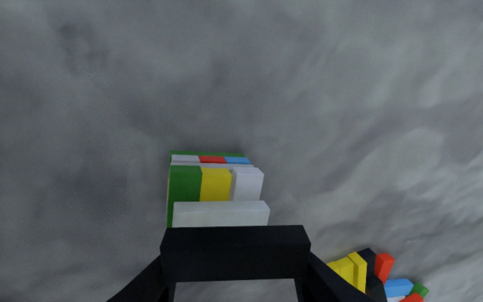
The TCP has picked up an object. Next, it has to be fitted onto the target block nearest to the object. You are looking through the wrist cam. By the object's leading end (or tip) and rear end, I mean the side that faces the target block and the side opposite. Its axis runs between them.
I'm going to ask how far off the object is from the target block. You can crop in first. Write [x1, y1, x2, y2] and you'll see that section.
[150, 72, 380, 302]
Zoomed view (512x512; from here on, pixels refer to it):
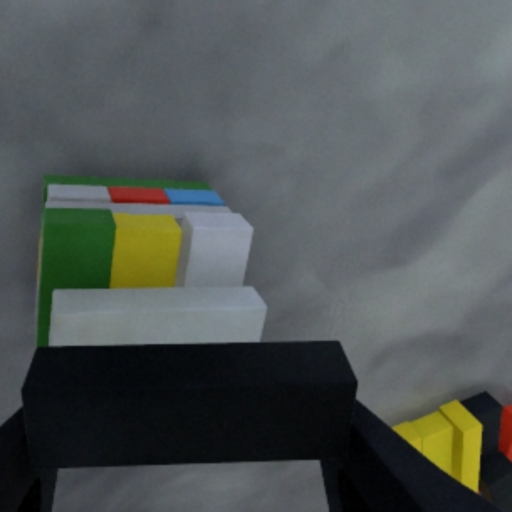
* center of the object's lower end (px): (190, 380)
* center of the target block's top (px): (146, 259)
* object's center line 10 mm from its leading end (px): (192, 426)
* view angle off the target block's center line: 31 degrees
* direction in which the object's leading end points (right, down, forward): [-0.05, -0.36, 0.93]
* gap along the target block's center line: 40 mm
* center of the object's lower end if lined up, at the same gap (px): (192, 369)
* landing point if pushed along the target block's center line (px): (145, 268)
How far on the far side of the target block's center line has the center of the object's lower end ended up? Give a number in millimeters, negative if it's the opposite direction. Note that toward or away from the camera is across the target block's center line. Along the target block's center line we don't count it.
+2
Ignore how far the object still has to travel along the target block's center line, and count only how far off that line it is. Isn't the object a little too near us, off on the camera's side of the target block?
No
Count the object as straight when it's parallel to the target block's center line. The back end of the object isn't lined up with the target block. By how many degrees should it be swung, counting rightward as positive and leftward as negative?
+14°
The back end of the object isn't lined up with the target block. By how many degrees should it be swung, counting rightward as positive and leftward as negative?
+14°
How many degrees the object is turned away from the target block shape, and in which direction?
8° counterclockwise
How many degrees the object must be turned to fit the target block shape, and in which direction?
8° clockwise
